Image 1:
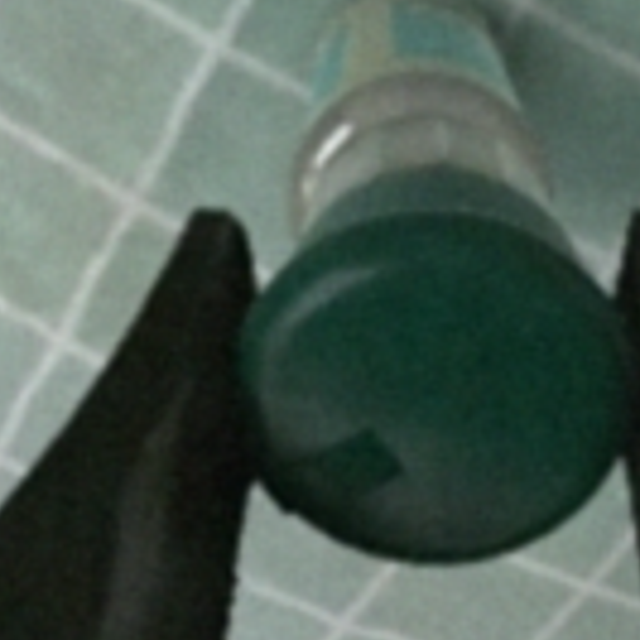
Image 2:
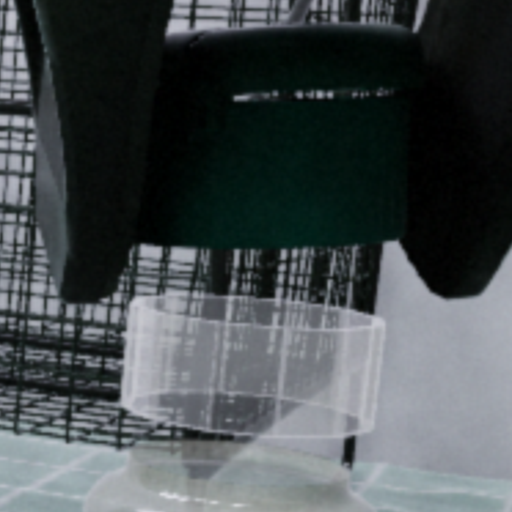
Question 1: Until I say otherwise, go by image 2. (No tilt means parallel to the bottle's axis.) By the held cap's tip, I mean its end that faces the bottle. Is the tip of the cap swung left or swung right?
It's swung right.

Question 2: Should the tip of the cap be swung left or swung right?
It should be swung left.
